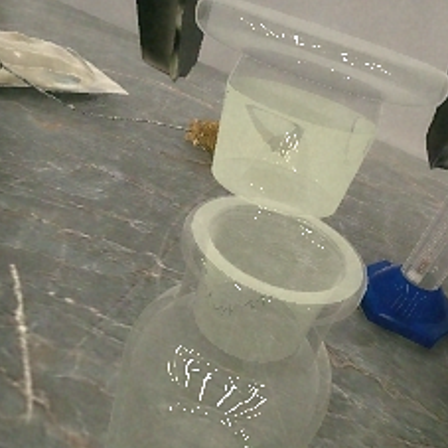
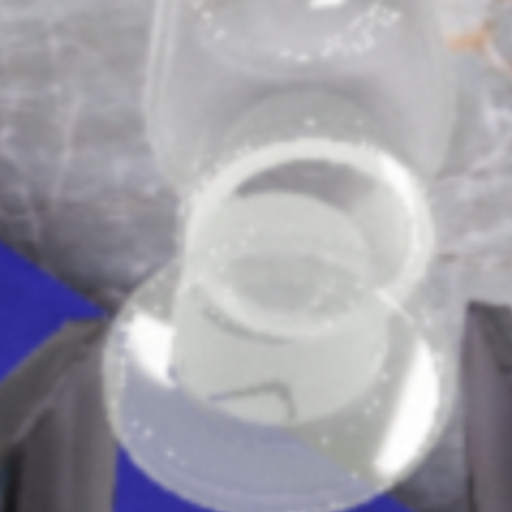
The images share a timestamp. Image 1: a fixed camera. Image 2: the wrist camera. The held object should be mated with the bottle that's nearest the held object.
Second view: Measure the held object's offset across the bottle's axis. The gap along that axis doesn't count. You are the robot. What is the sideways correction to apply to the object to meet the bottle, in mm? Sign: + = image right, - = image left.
+4.1 mm
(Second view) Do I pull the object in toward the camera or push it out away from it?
Push it out away from the camera, 2.8 mm.
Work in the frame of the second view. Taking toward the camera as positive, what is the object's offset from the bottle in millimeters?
2.8 mm
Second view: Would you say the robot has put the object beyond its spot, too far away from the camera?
No
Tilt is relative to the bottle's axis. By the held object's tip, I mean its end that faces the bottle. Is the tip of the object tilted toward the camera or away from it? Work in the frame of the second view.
away
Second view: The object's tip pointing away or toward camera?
away
